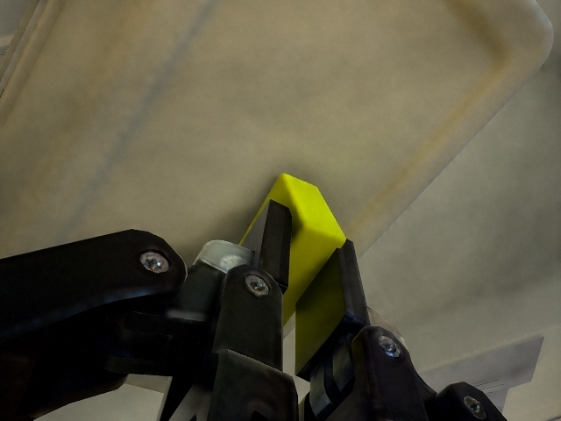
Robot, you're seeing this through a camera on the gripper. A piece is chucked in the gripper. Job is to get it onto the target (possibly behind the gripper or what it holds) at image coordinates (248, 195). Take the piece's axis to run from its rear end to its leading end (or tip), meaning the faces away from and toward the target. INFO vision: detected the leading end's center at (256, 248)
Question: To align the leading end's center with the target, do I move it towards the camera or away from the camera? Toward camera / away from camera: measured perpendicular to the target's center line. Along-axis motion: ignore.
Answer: towards
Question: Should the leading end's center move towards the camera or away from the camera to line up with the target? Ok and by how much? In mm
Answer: 18.8 mm towards
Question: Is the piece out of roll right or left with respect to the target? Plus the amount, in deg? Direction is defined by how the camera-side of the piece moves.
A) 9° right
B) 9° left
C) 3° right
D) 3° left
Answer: B
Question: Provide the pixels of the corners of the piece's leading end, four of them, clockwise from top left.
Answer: (281, 170), (318, 186), (236, 311), (202, 303)
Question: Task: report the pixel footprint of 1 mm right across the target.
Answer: 3.1
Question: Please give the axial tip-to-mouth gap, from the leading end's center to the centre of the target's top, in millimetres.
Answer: 3.5
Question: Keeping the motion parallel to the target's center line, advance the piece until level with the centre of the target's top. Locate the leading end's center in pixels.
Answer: (255, 242)
